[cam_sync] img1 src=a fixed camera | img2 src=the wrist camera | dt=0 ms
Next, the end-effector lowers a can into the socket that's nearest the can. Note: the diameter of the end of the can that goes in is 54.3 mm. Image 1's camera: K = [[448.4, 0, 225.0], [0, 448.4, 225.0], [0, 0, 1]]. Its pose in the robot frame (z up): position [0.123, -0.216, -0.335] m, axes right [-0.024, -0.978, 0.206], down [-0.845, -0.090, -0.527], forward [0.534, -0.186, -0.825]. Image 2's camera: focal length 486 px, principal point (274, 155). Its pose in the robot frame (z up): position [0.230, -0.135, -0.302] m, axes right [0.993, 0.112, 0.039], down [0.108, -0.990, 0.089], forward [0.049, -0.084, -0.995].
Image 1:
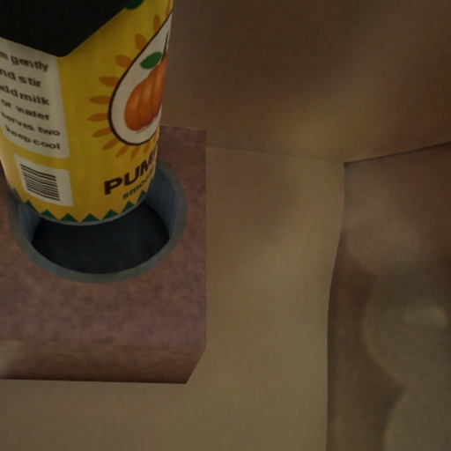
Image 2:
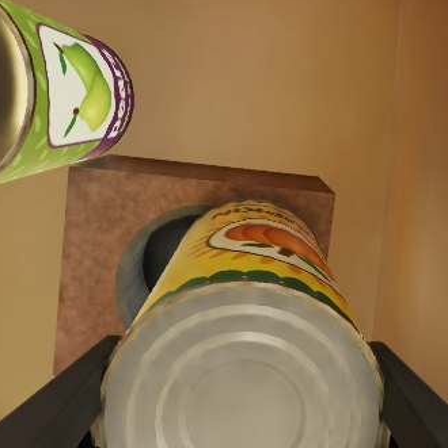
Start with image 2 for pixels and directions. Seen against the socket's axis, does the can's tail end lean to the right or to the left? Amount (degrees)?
0 degrees
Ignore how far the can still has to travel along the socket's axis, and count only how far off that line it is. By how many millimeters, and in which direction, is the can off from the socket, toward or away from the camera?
9.8 mm toward the camera
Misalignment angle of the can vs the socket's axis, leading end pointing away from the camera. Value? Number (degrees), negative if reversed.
0
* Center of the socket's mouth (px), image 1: (101, 204)
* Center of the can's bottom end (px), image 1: (83, 165)
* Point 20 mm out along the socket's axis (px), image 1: (100, 170)
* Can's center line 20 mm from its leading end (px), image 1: (79, 128)
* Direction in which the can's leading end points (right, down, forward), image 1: [-0.20, 0.52, 0.83]
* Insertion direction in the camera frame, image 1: [-0.21, 0.53, 0.82]
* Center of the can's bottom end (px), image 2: (249, 271)
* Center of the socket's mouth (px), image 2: (202, 289)
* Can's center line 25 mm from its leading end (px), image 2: (248, 297)
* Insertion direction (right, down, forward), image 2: [-0.04, -0.09, 1.00]
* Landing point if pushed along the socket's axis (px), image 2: (249, 270)
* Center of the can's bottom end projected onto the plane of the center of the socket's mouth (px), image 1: (83, 166)
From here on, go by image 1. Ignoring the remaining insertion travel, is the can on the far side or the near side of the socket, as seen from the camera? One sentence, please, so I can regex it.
It is on the far side.
